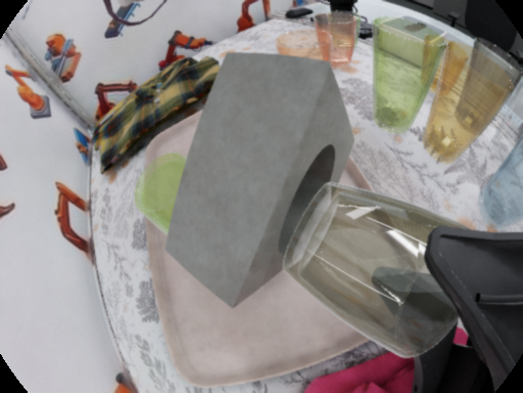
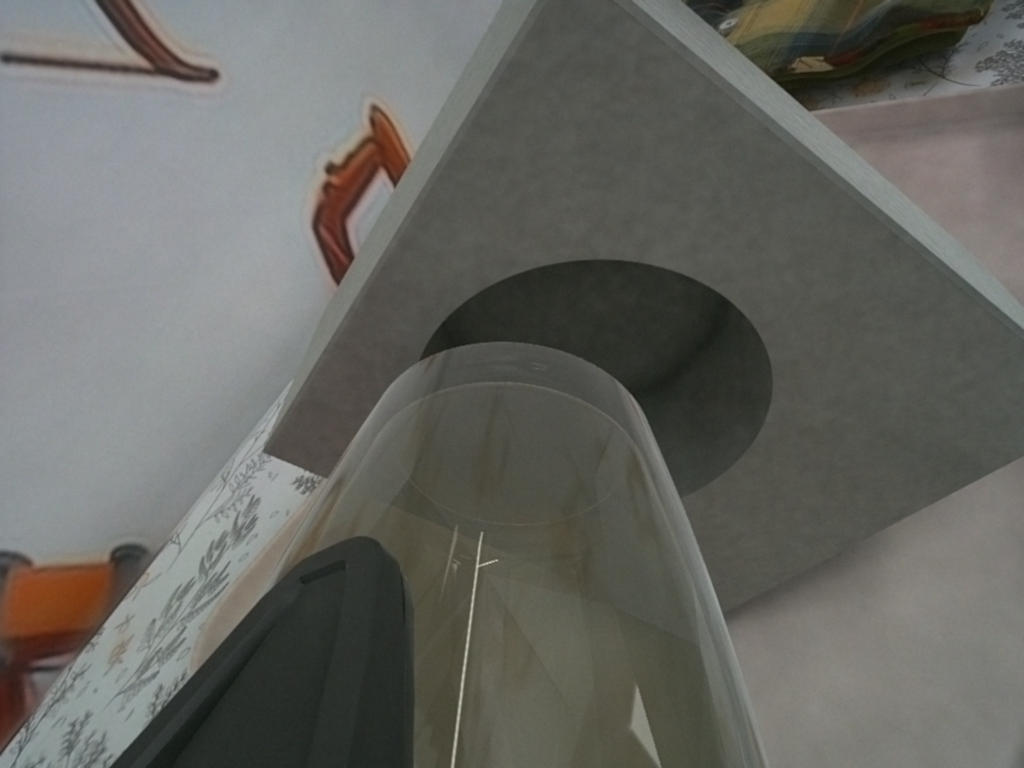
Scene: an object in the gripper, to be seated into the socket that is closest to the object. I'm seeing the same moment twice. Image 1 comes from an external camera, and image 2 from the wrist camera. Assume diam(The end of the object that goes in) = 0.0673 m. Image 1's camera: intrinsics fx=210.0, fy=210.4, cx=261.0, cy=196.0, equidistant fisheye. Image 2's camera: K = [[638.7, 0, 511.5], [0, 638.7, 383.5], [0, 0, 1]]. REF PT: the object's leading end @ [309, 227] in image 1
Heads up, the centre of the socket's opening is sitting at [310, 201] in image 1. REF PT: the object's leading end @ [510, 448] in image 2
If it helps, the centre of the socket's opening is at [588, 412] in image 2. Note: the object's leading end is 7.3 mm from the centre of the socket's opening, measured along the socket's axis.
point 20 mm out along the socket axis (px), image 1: [341, 216]
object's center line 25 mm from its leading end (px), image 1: [350, 248]
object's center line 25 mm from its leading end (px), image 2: [500, 558]
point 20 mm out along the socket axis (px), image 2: [593, 491]
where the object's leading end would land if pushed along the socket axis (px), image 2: [512, 421]
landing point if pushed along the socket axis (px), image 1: [297, 221]
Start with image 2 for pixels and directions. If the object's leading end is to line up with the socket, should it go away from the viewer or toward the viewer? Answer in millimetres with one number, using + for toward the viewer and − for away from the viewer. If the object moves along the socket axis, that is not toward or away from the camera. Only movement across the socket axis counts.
2.9
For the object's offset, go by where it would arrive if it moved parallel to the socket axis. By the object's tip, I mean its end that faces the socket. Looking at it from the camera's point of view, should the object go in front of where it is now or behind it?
front
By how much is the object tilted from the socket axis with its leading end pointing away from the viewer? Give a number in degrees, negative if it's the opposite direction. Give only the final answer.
1
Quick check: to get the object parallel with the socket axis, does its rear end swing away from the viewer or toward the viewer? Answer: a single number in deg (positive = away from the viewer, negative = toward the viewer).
1
